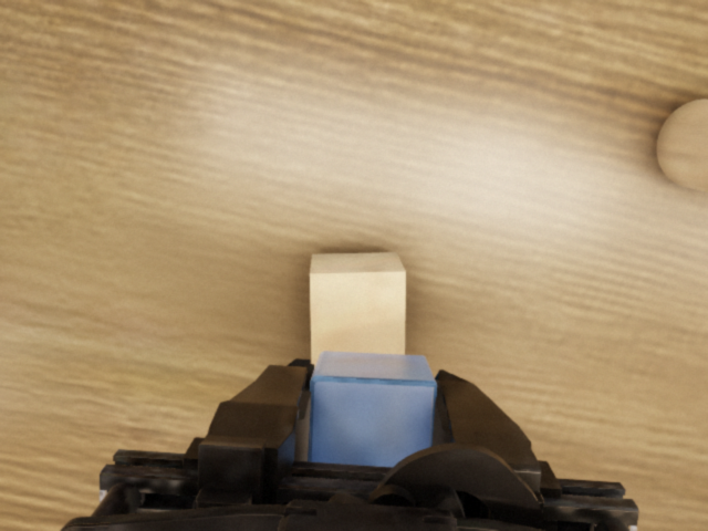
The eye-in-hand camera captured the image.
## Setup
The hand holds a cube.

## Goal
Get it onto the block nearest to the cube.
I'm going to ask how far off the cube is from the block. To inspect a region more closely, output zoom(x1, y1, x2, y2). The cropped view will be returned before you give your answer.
zoom(180, 120, 550, 490)
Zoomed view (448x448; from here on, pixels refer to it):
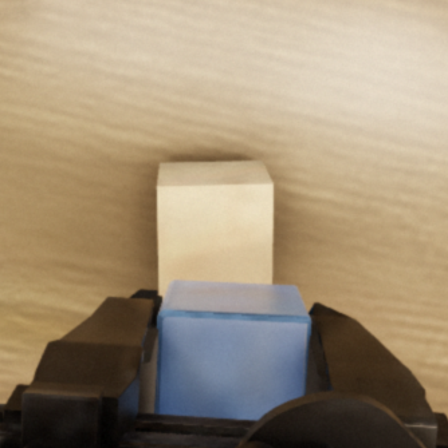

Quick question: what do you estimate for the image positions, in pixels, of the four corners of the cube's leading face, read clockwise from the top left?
(168, 279), (298, 285), (291, 413), (162, 407)

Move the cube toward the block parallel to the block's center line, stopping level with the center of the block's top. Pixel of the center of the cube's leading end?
(223, 301)

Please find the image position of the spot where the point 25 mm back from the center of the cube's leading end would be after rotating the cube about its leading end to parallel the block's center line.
(237, 401)

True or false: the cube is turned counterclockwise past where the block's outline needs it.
False

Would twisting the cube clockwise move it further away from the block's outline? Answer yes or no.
Yes

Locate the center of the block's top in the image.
(215, 299)

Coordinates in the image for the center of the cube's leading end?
(230, 346)

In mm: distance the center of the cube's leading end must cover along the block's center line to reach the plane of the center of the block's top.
27 mm

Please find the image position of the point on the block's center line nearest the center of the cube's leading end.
(221, 344)

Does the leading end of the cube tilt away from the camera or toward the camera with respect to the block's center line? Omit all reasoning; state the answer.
away

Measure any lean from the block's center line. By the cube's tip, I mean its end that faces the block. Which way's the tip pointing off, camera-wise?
Away from the camera.

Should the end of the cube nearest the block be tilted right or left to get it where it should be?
left

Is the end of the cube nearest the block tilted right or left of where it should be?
right

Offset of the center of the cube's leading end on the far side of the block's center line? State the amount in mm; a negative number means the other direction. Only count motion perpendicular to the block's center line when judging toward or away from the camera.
1
